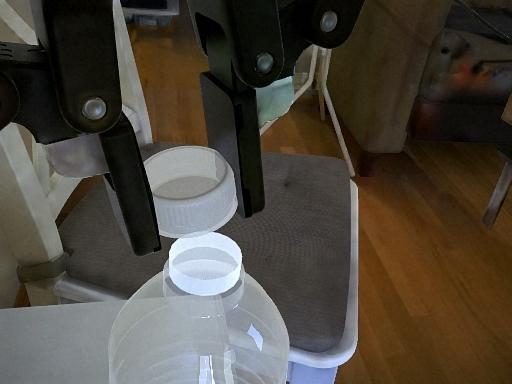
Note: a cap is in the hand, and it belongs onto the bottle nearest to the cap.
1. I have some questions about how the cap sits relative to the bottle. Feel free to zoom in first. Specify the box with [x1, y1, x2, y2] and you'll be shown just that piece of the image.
[110, 170, 290, 350]
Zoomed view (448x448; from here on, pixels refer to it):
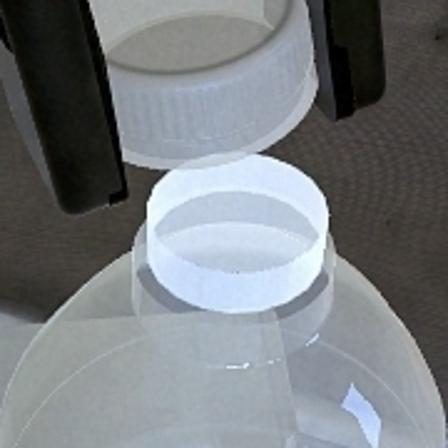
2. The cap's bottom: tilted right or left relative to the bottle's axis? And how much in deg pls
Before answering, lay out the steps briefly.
Bottom at [196, 84]
10 mm back along its center line: [185, 14]
If it were straight, that would be at [198, 9]
The difference has a component of 13.3 px left
At about 9.31 px/mm, that's 13.3 / 9.31 = 1.4 mm
Its rear end leans asin(1.4 / 10) = 8° that way, so its bottom points right
Answer: 8° right
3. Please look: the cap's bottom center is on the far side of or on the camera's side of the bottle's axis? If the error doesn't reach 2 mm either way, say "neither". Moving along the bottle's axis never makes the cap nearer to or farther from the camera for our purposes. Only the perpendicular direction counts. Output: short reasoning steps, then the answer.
Bottom at [196, 84], bottle at [238, 208]
Gap along the axis ≈ 17.1 mm
Pushed straight on, it lands at [192, 199]
Its miss has a component of 7.8 px away from the camera
Scale that way ≈ 5.49 px/mm
Offset = 7.8 / 5.49 = 1.4 mm
Answer: neither
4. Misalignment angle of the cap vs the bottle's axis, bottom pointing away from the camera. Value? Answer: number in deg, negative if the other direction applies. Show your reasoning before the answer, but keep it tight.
If it were straight, the cap would be seen about 54° from end-on
It's seen about 50° from end-on
Its rear end leans 54 - 50 = 4° towards the camera, so its bottom points away from the camera
Answer: 4
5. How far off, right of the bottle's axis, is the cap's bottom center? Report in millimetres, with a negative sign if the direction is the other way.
-5.6
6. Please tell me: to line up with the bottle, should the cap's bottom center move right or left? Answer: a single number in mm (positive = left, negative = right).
-5.6
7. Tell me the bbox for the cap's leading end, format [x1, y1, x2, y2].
[72, 10, 317, 171]
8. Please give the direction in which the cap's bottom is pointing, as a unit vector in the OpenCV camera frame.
[0.03, 0.77, 0.64]
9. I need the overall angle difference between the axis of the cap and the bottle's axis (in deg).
10
